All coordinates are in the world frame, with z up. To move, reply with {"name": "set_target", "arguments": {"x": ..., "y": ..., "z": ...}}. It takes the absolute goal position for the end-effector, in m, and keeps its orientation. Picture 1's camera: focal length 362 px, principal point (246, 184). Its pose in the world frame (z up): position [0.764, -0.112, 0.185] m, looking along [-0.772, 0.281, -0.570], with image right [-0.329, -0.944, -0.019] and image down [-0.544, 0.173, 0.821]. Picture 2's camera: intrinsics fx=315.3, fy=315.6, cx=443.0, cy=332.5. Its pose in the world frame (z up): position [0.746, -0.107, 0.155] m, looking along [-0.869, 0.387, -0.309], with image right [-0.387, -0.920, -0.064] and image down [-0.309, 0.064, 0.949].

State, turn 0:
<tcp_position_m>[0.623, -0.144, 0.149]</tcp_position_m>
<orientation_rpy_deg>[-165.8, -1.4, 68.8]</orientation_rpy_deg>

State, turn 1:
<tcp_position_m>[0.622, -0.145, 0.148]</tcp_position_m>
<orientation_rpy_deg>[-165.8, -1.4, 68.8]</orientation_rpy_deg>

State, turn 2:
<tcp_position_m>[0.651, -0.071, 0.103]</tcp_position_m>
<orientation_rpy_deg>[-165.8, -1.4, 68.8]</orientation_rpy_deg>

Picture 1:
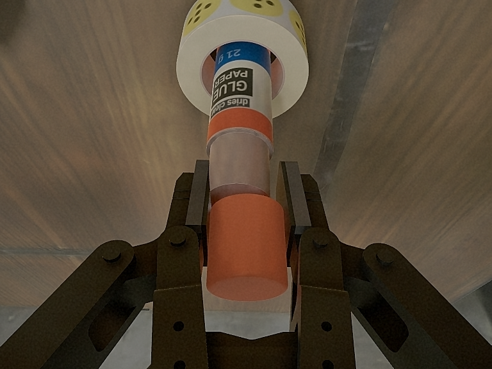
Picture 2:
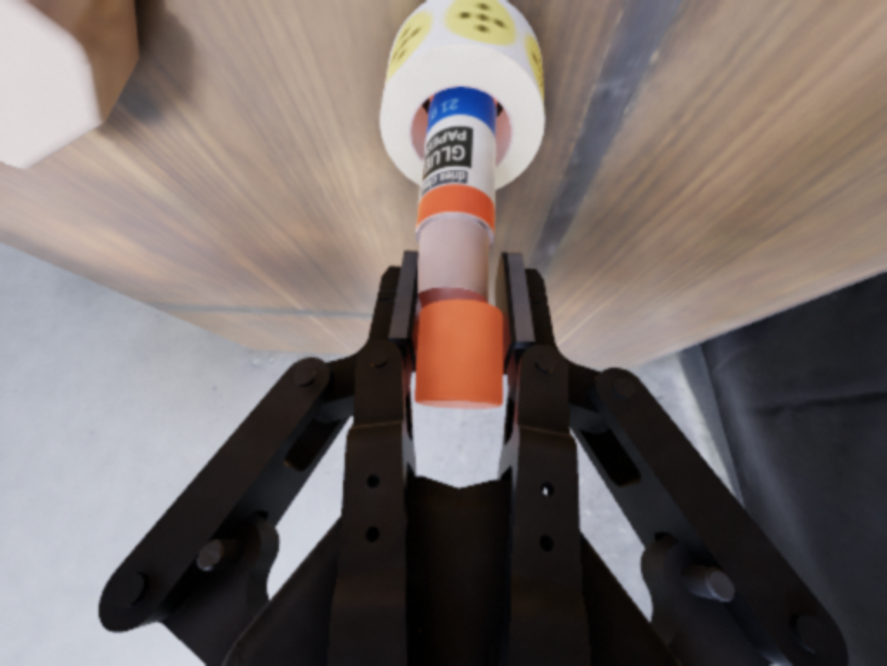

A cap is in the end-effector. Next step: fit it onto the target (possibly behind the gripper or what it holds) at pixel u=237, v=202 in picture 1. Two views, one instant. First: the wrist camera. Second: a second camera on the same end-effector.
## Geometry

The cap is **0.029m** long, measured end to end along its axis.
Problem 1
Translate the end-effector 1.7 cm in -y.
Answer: {"name": "set_target", "arguments": {"x": 0.651, "y": -0.088, "z": 0.103}}
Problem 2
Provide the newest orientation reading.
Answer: [-165.8, -1.4, 68.8]
